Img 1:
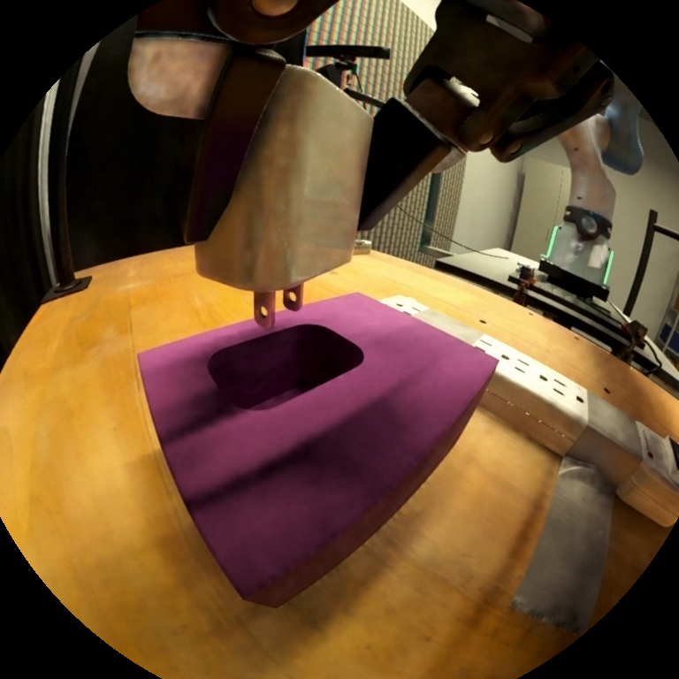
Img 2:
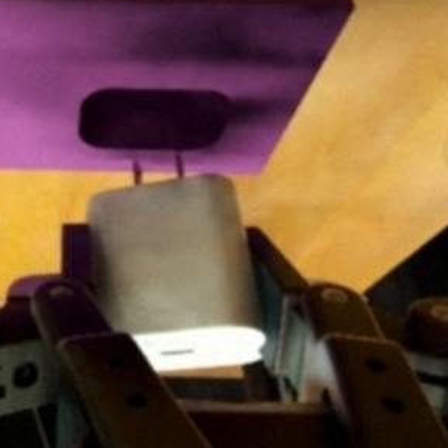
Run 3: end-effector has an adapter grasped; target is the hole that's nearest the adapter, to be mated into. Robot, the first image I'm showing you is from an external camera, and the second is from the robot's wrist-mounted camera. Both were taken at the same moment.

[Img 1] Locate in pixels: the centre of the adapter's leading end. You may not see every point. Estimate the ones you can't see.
[278, 317]

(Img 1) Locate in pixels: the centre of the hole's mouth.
[287, 357]

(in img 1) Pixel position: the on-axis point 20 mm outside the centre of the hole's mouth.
[288, 293]

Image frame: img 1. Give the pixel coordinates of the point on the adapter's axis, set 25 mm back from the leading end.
[283, 227]

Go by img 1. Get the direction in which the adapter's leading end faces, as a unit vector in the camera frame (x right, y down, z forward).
[-0.13, 0.85, 0.52]

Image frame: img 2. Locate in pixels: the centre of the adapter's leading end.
[157, 160]

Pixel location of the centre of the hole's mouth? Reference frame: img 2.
[153, 121]

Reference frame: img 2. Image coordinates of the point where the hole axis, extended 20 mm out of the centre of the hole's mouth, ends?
[158, 176]

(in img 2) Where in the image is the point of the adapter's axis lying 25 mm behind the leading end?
[165, 233]

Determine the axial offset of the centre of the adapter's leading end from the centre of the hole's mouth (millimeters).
12.2

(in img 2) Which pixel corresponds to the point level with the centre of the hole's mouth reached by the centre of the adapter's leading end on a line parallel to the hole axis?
[154, 127]

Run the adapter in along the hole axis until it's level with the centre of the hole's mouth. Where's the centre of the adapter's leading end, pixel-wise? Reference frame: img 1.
[279, 353]

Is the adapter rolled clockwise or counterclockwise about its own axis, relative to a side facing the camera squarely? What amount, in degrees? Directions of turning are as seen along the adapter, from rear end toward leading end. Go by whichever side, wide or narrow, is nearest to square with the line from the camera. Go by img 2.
8° counterclockwise

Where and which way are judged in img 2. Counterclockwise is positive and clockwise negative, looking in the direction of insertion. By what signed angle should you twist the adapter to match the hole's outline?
-20°

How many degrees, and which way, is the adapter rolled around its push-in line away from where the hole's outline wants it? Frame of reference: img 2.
20° counterclockwise.

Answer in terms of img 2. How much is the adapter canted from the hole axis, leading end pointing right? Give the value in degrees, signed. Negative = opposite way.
0

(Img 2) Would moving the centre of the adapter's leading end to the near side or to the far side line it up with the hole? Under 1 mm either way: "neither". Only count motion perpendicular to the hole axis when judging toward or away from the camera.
near side

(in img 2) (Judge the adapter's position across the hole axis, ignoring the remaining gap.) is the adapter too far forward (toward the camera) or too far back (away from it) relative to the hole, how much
too far back, 3.2 mm

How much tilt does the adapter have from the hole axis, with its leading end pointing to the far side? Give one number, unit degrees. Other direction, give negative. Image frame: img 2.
2

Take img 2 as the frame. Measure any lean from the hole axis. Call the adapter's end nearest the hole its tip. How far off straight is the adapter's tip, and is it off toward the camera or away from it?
2°, away from the camera

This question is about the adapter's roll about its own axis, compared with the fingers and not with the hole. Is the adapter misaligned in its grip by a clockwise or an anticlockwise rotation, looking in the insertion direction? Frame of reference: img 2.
Anticlockwise

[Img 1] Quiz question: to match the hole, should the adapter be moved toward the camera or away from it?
Toward it

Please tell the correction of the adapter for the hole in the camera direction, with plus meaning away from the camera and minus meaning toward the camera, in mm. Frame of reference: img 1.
-2.1 mm

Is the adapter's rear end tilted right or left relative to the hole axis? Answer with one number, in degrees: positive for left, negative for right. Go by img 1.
-1
